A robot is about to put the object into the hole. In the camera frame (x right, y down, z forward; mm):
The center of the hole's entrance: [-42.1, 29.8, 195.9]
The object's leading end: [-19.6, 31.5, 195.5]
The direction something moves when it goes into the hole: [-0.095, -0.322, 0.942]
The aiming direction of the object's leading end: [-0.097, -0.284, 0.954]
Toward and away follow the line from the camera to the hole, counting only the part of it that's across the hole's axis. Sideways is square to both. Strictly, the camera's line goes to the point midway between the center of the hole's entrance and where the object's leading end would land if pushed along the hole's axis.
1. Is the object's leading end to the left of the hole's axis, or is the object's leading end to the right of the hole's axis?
right
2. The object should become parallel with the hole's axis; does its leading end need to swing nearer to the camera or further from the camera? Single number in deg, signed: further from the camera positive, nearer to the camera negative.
-2
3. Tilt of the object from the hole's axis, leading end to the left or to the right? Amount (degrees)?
0 degrees
